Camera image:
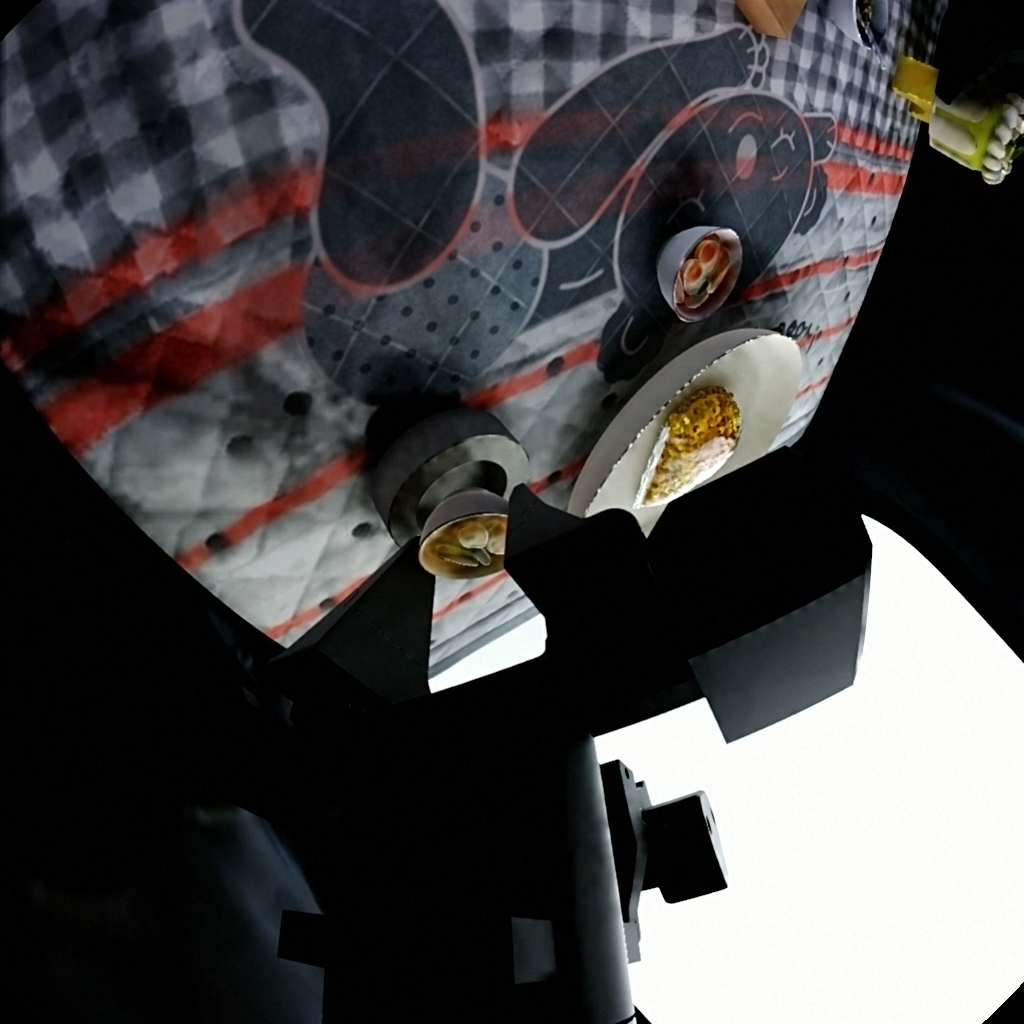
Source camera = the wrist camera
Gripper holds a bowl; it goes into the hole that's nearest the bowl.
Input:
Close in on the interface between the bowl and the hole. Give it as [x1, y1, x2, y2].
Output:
[360, 410, 560, 610]
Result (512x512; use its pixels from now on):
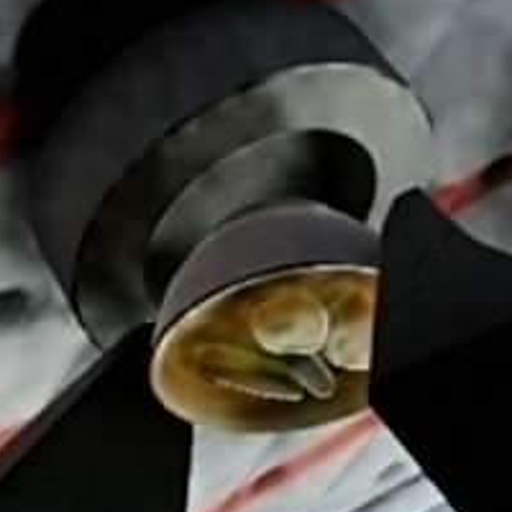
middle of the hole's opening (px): (263, 232)
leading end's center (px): (274, 244)
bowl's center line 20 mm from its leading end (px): (298, 356)
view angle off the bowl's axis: 53°
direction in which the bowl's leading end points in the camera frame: [-0.22, -0.79, 0.58]
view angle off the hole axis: 55°
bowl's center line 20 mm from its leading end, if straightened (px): (341, 341)
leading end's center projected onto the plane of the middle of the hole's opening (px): (259, 223)
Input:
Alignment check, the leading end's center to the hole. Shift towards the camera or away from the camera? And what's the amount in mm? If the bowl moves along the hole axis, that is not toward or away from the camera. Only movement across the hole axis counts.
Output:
away, 2.4 mm
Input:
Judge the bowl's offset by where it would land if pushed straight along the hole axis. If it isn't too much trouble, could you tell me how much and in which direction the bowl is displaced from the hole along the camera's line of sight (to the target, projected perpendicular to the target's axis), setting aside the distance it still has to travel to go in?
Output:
2.4 mm toward the camera
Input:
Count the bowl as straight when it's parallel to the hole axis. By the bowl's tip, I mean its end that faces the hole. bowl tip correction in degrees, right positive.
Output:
-18
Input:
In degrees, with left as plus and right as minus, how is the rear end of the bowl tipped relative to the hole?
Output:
+18°
